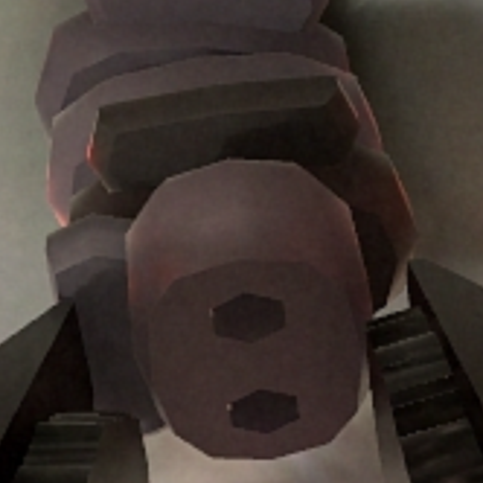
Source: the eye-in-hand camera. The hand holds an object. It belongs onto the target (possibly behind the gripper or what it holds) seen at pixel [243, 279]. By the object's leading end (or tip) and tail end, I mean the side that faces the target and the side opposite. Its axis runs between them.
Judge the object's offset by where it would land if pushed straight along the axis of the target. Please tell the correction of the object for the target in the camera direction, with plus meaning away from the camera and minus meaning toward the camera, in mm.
+3 mm
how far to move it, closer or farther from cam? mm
farther, 3 mm
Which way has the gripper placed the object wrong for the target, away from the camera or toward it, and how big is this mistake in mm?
Toward the camera, 3 mm.
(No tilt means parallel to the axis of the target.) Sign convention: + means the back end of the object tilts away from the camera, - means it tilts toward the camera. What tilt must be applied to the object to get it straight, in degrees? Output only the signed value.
-13
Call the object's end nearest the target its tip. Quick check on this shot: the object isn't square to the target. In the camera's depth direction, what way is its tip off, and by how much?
Toward the camera, 13°
